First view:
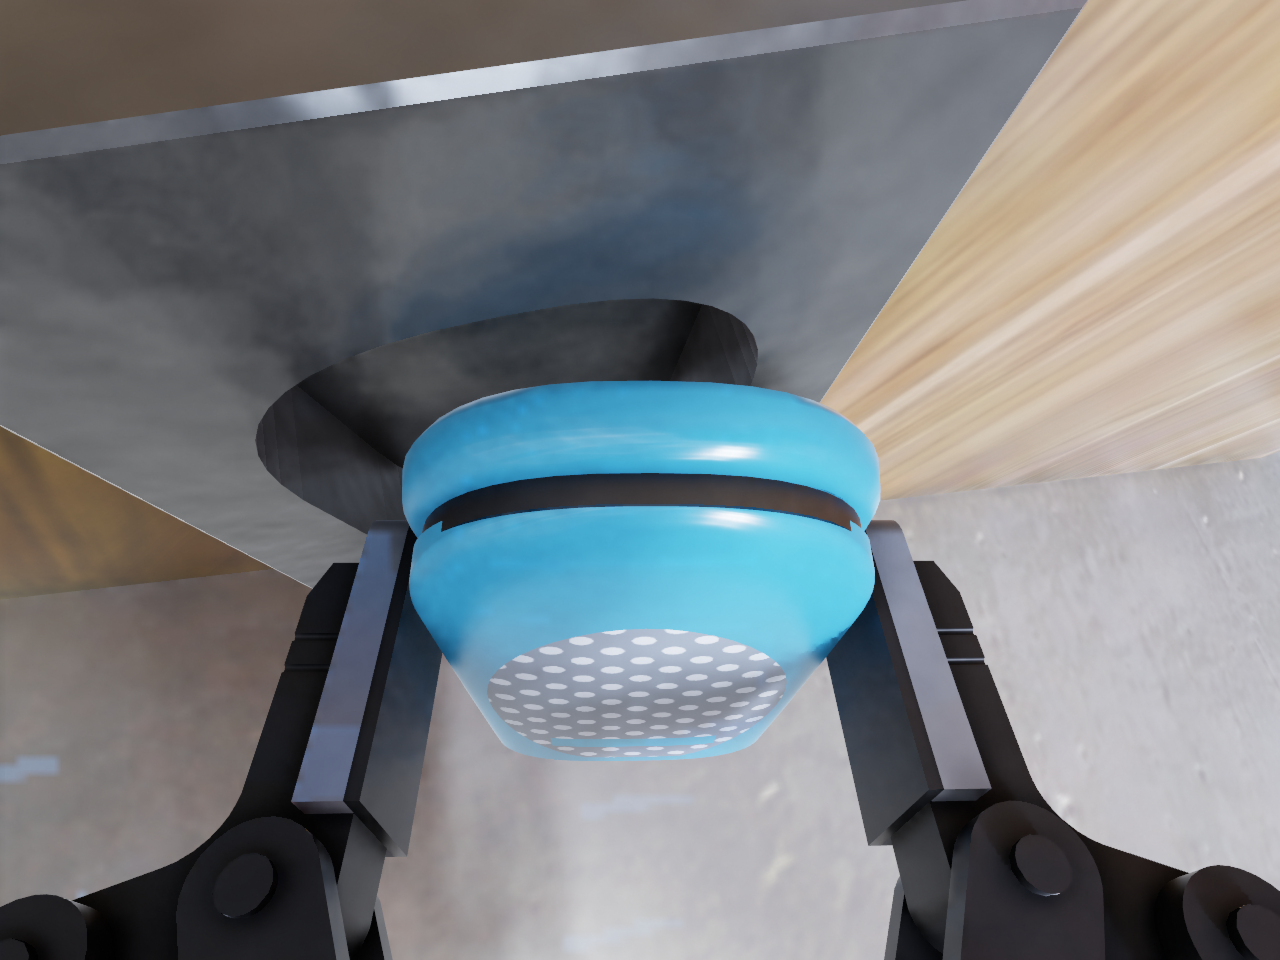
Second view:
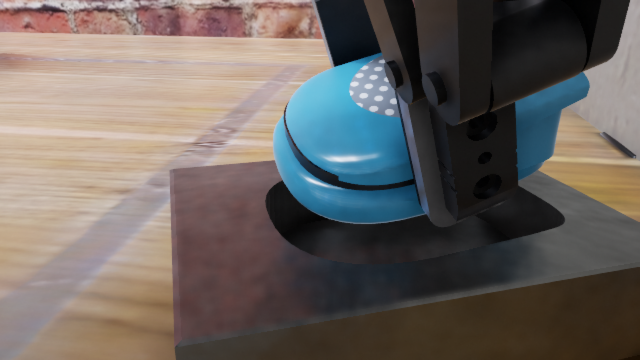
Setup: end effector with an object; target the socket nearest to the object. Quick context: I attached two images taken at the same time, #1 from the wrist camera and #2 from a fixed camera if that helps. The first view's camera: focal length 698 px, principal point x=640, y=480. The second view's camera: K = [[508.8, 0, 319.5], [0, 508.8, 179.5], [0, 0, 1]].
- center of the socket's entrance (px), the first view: x=535, y=466
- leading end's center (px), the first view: x=635, y=519
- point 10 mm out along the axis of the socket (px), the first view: x=551, y=532
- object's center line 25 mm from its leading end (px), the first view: x=638, y=696
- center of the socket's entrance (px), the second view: x=404, y=201
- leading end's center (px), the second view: x=402, y=152
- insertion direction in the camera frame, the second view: [-0.01, 0.93, 0.37]
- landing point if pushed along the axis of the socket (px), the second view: x=400, y=184
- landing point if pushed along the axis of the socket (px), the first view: x=618, y=458
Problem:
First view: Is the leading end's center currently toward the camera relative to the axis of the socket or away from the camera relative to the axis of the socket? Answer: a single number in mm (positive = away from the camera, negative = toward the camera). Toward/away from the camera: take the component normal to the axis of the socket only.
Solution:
+5
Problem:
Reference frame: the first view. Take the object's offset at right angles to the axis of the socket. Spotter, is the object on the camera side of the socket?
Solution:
No
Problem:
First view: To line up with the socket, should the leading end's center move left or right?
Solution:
left
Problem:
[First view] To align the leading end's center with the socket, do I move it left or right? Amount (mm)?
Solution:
left, 12 mm
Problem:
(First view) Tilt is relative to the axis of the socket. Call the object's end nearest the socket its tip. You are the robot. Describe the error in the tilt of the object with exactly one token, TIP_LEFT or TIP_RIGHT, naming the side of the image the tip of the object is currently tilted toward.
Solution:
TIP_RIGHT
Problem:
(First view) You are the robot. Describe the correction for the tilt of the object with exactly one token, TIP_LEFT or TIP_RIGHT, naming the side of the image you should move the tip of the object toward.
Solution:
TIP_LEFT
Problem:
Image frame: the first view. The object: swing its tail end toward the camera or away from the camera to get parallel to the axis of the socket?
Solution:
away
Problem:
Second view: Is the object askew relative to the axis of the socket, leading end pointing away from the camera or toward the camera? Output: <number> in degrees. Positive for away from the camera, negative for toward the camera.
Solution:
+16
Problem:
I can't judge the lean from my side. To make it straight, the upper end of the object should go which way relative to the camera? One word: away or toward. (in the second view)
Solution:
away
